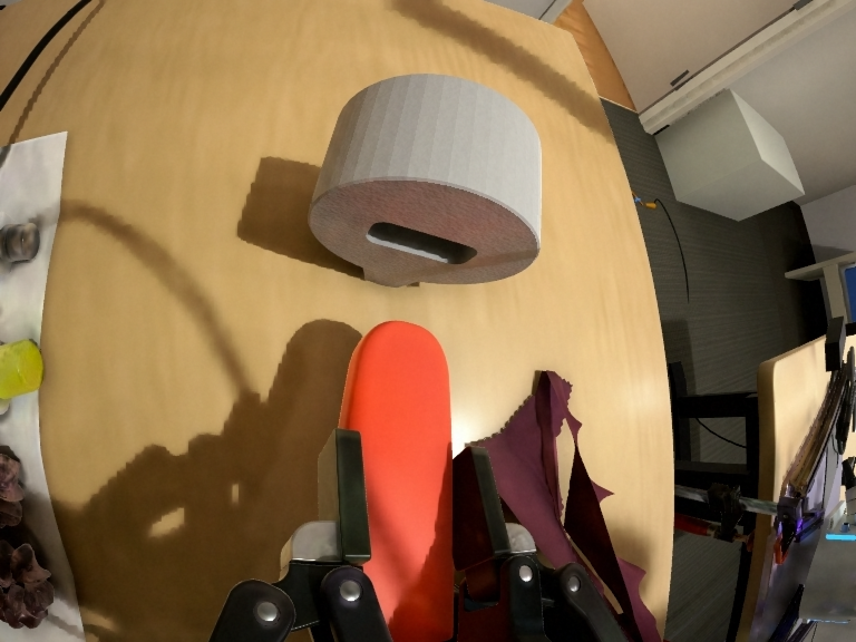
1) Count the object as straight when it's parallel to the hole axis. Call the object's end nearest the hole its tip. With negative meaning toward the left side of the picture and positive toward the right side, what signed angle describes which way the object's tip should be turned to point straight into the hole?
+5°

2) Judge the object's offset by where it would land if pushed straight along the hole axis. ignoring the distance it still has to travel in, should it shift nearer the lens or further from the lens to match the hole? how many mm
nearer the lens, 18 mm

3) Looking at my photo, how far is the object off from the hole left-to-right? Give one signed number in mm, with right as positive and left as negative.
-2 mm

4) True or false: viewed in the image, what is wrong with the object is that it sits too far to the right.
False

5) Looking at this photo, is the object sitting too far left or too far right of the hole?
It's sitting too far left.

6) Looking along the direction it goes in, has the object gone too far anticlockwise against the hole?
No

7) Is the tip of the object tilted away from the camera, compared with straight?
Yes
